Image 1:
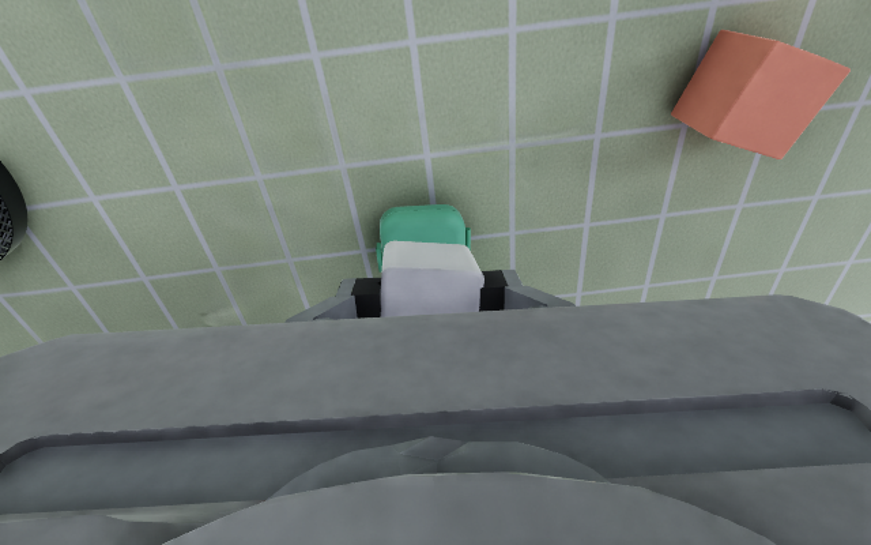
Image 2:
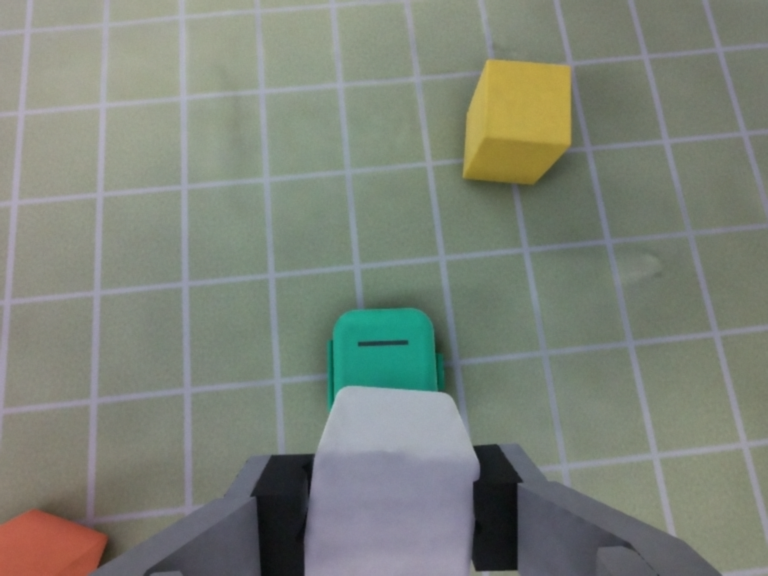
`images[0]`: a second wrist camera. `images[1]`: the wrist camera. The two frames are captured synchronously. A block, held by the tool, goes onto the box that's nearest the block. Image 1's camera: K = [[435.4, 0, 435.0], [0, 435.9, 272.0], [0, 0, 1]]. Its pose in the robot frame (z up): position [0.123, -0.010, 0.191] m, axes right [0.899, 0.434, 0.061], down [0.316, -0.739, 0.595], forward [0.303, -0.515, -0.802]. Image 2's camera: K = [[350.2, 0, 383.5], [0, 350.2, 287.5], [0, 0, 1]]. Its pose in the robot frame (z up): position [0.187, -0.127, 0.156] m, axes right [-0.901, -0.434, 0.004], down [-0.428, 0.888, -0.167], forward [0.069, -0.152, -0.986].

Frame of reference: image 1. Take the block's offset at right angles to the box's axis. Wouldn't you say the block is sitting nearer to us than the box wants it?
Yes
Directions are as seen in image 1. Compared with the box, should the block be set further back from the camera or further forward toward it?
Further back
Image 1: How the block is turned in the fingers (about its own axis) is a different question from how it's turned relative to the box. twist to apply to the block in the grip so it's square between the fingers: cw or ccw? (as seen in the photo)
ccw
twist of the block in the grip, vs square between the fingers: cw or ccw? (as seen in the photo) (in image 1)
cw
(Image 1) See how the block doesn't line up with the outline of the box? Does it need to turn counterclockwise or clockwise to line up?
counterclockwise
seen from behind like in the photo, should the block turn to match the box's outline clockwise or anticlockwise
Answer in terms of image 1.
anticlockwise
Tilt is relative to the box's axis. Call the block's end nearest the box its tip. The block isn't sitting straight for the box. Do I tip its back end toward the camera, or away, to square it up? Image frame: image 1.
Away
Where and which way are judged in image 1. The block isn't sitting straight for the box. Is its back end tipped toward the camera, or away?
Toward
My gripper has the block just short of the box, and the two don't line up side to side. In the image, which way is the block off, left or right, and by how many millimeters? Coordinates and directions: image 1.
Left, 0.7 mm
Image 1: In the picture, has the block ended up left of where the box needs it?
Yes
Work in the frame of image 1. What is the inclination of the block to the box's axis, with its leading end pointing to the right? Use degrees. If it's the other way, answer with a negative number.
1
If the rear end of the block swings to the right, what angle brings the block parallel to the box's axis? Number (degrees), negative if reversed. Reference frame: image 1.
1
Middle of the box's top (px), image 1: (425, 264)
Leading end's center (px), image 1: (425, 279)
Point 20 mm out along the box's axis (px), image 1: (427, 290)
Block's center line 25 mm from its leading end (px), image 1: (425, 310)
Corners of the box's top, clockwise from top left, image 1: (383, 225), (461, 220), (462, 298), (393, 303)
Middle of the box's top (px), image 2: (384, 376)
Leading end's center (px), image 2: (390, 445)
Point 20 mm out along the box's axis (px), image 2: (385, 381)
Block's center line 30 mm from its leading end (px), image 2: (399, 518)
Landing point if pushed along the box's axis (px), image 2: (388, 421)
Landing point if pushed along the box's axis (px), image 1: (422, 236)
